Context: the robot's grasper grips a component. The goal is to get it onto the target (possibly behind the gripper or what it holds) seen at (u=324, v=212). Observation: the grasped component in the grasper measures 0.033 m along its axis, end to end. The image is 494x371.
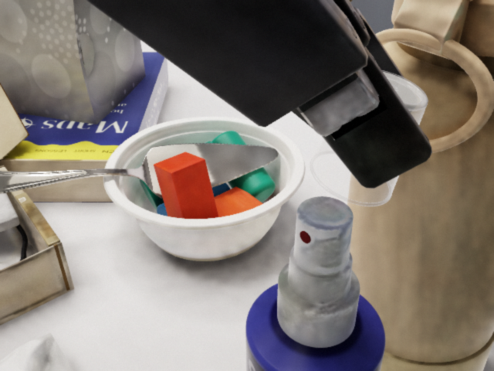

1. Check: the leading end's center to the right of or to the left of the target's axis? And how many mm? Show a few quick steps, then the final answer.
Leading end at (350, 178), target at (324, 212)
Gap along the axis ≈ 6.2 mm
Pushed straight on, it lands at (348, 194)
Its miss has a component of 21.9 px to the right
Scale that way ≈ 3.21 px/mm
Offset = 21.9 / 3.21 = 6.8 mm
So: right, 6.8 mm
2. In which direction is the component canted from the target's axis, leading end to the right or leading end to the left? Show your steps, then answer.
Leading end at (350, 178)
30 mm back along its center line: (389, 96)
If it were straight, that would be at (360, 91)
The difference has a component of 29.5 px to the right
At about 3.58 px/mm, that's 29.5 / 3.58 = 8.2 mm
Its back end leans asin(8.2 / 30) = 16° that way, so its leading end points to the left
So: left
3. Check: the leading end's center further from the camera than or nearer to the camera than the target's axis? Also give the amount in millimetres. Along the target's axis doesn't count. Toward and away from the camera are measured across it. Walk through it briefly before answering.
Leading end at (350, 178), target at (324, 212)
Gap along the axis ≈ 6.2 mm
Pushed straight on, it lands at (348, 194)
Its miss has a component of 20.5 px further from the camera
Scale that way ≈ 1.89 px/mm
Offset = 20.5 / 1.89 = 10.8 mm
So: further, 10.8 mm
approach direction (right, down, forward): [0.01, 0.82, 0.58]
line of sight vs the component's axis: 60°
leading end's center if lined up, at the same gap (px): (326, 196)
